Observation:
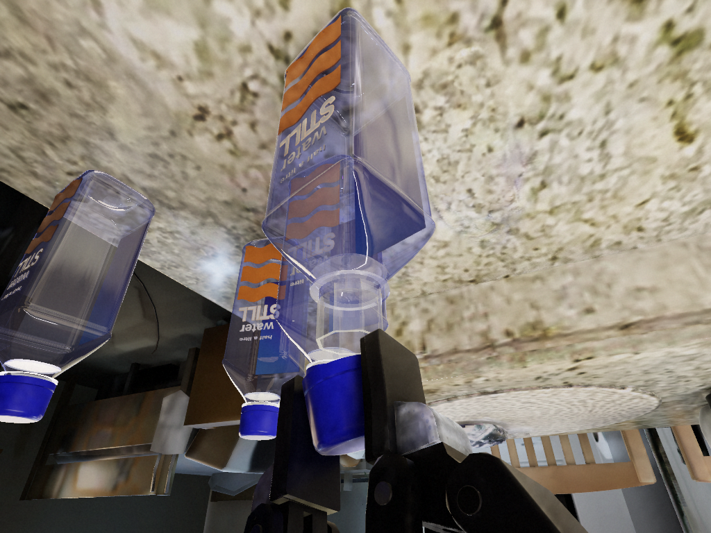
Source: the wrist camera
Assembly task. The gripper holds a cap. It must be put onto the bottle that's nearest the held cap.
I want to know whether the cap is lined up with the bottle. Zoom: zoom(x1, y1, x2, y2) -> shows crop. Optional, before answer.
zoom(260, 290, 440, 470)
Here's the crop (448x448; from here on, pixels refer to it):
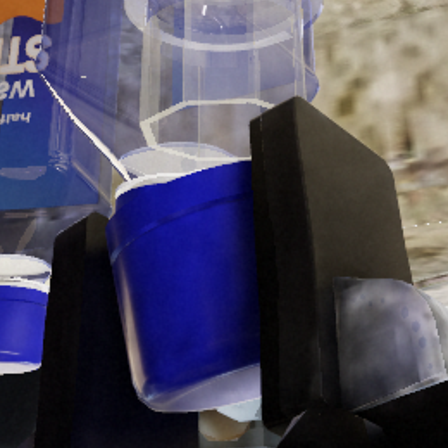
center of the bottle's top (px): [225, 132]
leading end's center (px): [220, 208]
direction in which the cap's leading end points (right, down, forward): [-0.24, -0.80, 0.55]
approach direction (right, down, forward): [-0.02, -0.84, 0.54]
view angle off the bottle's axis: 69 degrees
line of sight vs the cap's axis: 72 degrees
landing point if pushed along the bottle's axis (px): [219, 119]
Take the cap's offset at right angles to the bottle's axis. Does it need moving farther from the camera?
Yes.
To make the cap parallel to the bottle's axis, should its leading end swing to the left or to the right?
right
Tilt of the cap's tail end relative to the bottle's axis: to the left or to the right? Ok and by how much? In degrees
13 degrees right
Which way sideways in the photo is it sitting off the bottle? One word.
left
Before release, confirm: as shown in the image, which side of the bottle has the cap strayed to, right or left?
Left
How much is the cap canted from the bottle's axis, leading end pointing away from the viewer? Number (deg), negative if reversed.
2
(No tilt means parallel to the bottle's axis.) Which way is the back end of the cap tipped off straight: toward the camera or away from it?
The back end is tipped toward the camera.
